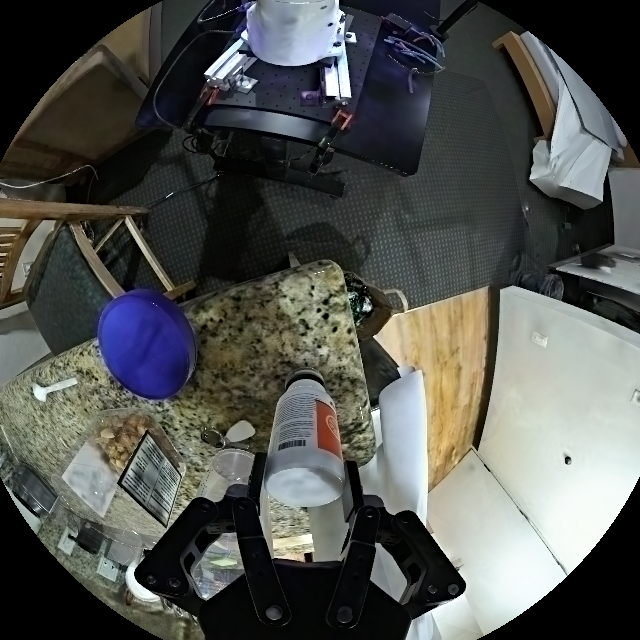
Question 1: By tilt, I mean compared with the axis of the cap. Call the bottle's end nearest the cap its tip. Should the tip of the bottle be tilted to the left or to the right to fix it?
The tip should be tilted to the left.

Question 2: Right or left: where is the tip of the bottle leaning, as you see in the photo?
right

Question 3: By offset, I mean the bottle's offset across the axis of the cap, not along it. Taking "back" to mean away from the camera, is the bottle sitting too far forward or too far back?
too far forward

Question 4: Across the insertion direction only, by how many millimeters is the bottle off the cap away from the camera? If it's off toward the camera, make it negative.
-3.2 mm

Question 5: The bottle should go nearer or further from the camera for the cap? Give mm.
Further, 3.2 mm.
